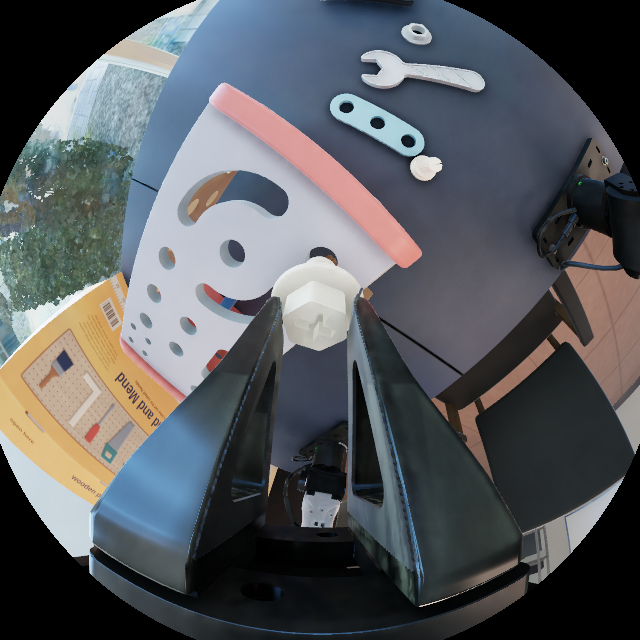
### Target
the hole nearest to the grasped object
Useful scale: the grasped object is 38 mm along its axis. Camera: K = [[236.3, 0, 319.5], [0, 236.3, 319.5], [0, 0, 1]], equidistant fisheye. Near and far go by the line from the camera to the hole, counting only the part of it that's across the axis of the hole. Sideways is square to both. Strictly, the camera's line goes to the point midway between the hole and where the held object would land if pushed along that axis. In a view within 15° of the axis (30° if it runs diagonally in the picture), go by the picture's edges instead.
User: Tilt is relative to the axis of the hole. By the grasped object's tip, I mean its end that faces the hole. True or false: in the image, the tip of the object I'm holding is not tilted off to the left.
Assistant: False

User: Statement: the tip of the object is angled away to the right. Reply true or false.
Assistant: false

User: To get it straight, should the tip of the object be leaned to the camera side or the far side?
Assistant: Lean it 5° to the far side.

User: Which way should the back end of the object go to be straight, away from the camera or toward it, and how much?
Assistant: Toward the camera, 5 degrees.

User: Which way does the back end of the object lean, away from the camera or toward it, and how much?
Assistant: Away from the camera, 5 degrees.
